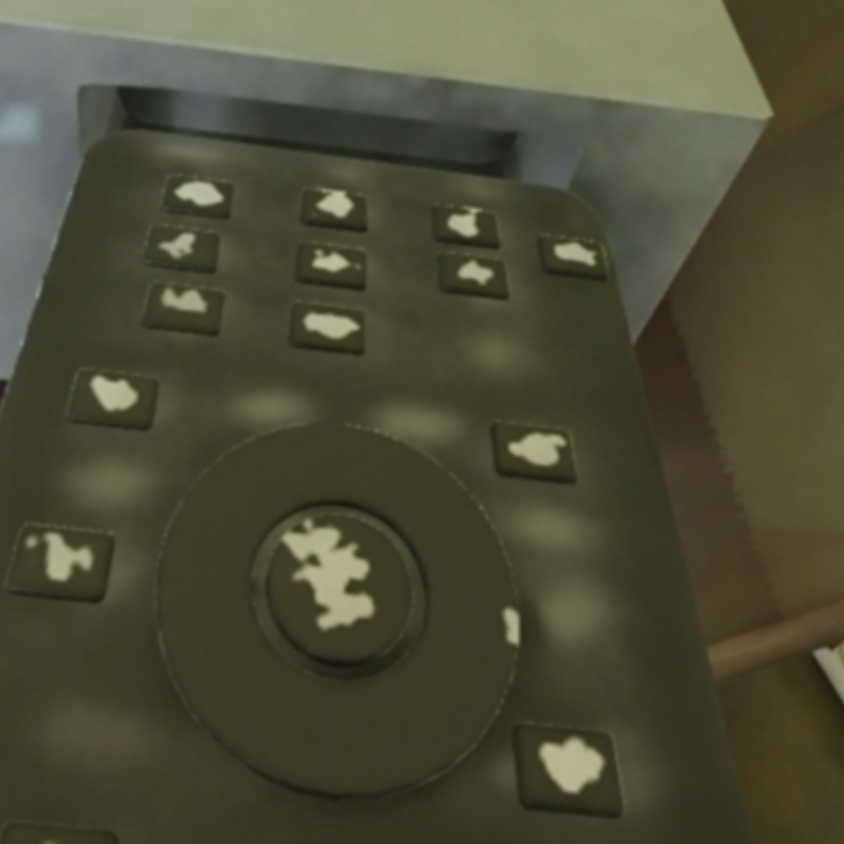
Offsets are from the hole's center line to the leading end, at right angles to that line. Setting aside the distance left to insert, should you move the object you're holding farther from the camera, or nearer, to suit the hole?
Farther

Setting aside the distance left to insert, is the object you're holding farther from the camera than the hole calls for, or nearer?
Nearer

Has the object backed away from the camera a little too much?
No

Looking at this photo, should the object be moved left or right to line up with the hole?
It should be moved left.

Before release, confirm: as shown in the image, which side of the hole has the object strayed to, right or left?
Right
